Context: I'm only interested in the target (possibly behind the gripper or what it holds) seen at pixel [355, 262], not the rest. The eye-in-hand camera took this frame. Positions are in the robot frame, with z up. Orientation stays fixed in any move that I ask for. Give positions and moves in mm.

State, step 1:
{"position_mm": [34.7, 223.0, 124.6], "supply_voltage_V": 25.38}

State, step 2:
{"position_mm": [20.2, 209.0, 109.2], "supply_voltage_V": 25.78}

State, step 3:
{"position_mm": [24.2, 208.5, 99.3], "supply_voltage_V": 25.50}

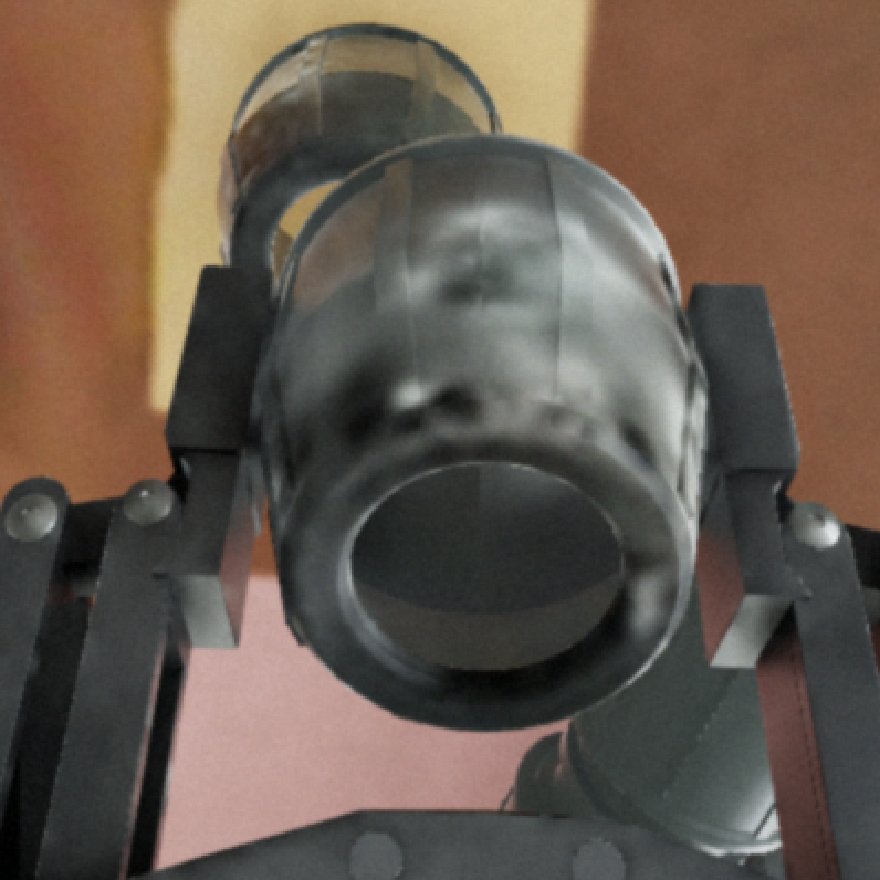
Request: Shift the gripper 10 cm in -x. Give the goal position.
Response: [-75.8, 208.5, 99.3]
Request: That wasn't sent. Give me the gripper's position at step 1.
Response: [34.7, 223.0, 124.6]
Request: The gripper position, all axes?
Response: [24.2, 208.5, 99.3]
